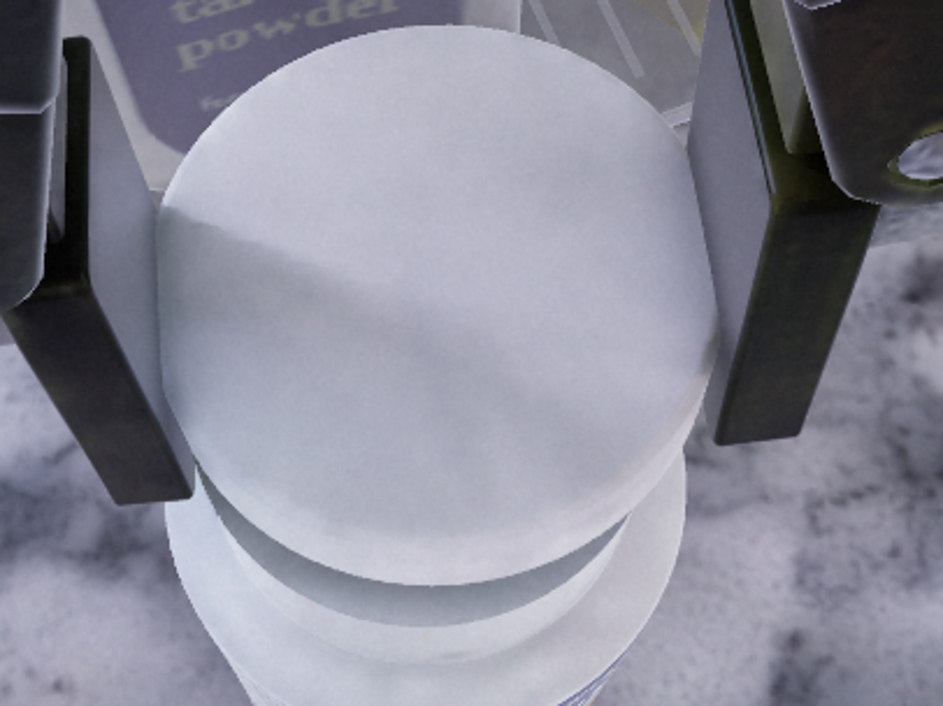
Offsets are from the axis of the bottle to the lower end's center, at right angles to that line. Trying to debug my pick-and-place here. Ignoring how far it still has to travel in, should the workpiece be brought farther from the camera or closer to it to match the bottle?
Closer
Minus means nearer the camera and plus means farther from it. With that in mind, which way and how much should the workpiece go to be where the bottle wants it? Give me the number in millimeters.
-5 mm
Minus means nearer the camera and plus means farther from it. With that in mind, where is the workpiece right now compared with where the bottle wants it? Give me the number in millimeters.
+5 mm
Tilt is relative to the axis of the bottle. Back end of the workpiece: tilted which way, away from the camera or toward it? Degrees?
Away from the camera, 3°
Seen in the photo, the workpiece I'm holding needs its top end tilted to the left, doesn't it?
No
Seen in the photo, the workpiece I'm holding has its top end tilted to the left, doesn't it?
Yes
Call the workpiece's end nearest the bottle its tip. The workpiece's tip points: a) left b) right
b
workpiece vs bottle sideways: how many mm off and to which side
1 mm, right
